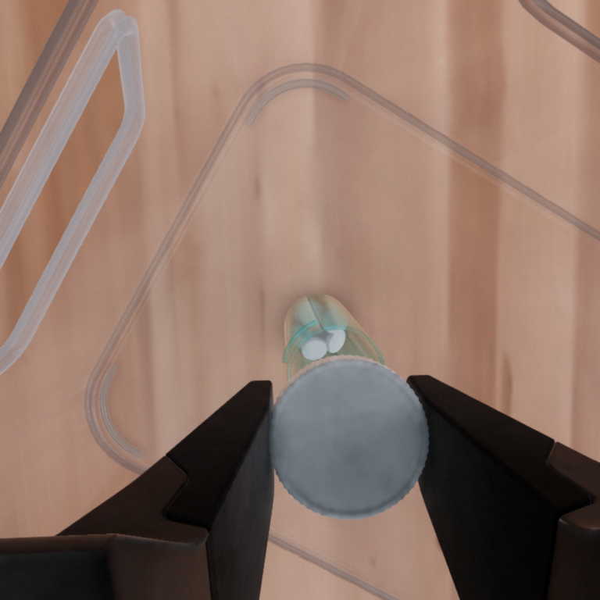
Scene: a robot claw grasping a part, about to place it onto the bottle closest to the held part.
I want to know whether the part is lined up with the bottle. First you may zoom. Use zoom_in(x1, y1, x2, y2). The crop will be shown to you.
zoom_in(210, 270, 480, 540)
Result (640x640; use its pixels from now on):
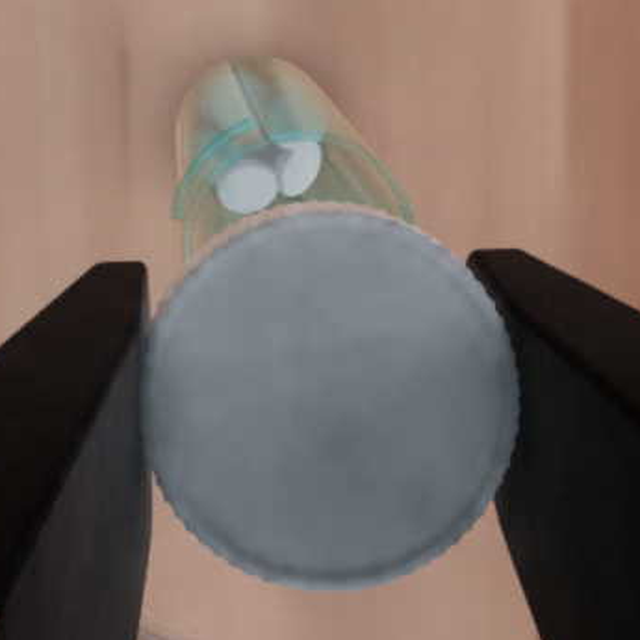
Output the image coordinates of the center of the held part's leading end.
(321, 380)
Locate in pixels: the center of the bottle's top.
(300, 248)
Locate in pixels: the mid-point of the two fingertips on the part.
(306, 324)
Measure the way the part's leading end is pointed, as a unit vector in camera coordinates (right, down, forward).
[-0.01, 0.00, 1.00]
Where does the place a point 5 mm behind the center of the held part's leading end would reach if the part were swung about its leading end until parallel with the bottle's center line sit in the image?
(330, 406)
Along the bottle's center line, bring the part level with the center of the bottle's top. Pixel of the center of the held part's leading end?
(280, 257)
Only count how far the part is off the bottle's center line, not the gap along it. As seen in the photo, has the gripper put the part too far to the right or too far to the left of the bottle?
It has put it too far to the left.
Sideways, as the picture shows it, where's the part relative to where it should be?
Too far left
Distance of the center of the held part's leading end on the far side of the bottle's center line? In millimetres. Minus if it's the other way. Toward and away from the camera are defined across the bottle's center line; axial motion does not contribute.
0.3
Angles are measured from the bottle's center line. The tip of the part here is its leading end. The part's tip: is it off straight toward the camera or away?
Away, by 8°.
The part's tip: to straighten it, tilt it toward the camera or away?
Toward, by 8°.
